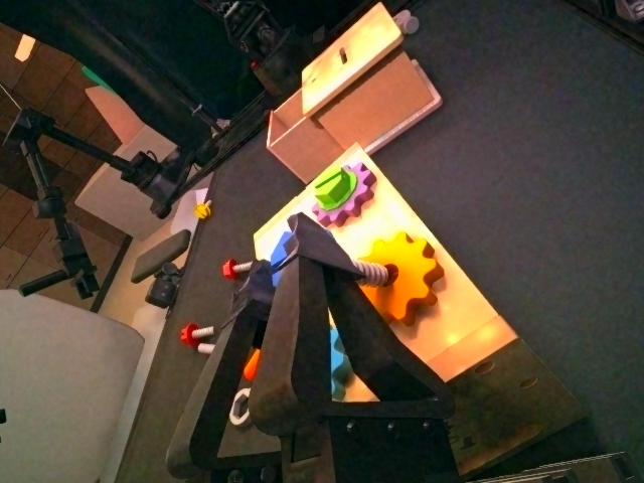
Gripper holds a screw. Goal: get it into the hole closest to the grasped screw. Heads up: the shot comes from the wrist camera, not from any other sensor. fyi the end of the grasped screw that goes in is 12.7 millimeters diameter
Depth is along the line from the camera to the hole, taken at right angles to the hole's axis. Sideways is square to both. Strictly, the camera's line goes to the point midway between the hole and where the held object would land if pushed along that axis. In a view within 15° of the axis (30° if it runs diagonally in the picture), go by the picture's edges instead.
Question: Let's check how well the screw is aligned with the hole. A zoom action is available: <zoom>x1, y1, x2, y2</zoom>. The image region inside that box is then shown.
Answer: <zoom>330, 200, 440, 310</zoom>
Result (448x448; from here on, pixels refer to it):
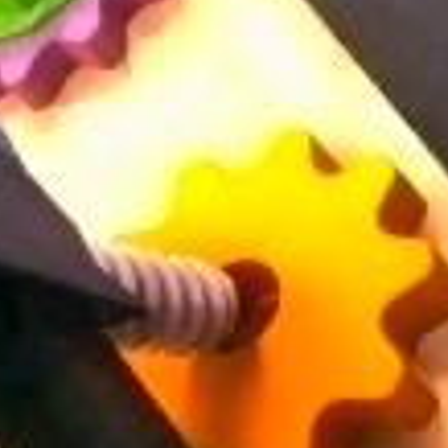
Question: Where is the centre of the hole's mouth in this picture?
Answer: [233, 305]
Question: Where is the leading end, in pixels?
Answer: [206, 307]
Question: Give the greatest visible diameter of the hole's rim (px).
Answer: 105 px
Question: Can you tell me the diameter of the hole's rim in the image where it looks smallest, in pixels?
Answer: 78 px
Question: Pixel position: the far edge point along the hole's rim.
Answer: [204, 280]
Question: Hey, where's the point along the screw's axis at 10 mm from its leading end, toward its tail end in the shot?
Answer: [153, 298]
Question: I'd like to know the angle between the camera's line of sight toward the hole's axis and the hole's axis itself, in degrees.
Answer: 44°
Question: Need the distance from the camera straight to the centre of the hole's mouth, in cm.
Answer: 19.1 cm
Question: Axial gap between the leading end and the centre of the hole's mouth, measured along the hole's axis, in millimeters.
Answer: 3.9 mm
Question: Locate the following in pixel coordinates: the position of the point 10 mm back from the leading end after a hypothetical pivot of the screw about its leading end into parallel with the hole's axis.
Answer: [162, 269]
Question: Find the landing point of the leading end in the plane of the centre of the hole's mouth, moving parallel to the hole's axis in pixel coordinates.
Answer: [223, 321]
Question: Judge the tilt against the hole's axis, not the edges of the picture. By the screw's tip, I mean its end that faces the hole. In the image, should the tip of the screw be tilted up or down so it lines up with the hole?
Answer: down
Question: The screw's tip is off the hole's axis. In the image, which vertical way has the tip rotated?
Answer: Up
